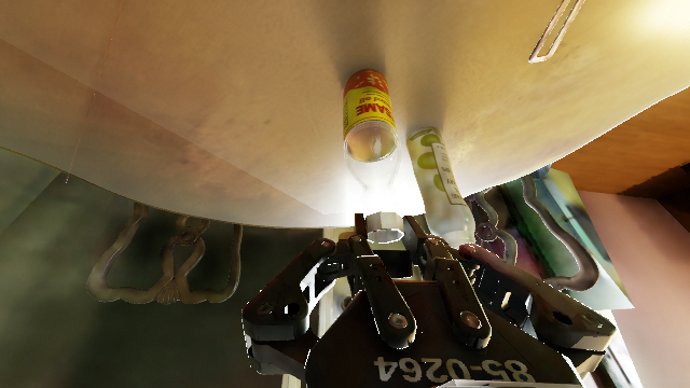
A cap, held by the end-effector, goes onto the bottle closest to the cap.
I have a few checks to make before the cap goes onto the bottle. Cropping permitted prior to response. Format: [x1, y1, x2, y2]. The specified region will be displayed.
[340, 190, 450, 300]
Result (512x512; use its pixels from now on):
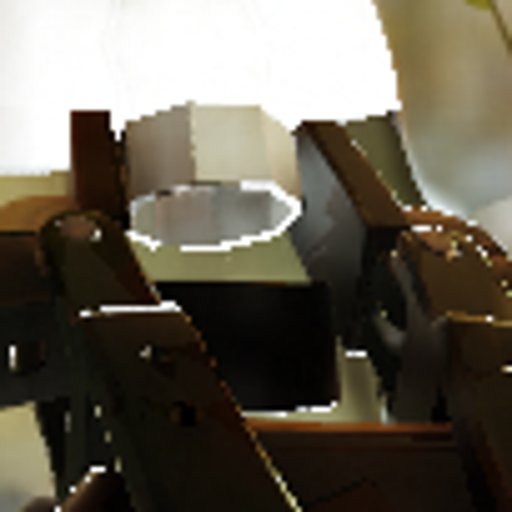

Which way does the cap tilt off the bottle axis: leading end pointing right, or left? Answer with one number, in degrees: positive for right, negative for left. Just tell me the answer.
+5

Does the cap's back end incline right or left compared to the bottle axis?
left

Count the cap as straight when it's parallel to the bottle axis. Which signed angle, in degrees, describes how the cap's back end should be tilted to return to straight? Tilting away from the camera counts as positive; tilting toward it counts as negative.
-17°
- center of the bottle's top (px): (209, 218)
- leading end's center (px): (215, 279)
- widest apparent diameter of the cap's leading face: 229 px
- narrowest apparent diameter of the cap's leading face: 1 px
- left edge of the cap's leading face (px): (101, 278)
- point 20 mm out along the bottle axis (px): (225, 344)
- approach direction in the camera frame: [-0.01, -0.84, 0.55]
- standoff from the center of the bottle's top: 10.1 mm
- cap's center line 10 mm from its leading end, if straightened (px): (223, 345)
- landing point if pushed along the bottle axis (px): (207, 218)
